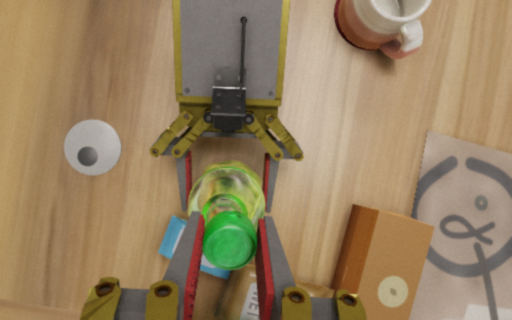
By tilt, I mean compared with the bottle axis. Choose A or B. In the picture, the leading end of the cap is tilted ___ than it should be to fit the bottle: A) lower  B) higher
B
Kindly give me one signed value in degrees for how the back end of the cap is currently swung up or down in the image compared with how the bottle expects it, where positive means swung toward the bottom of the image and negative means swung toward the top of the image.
+18°
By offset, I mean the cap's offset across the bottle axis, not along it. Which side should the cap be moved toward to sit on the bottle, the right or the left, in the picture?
left
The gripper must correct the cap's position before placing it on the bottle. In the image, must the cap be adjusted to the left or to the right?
To the left
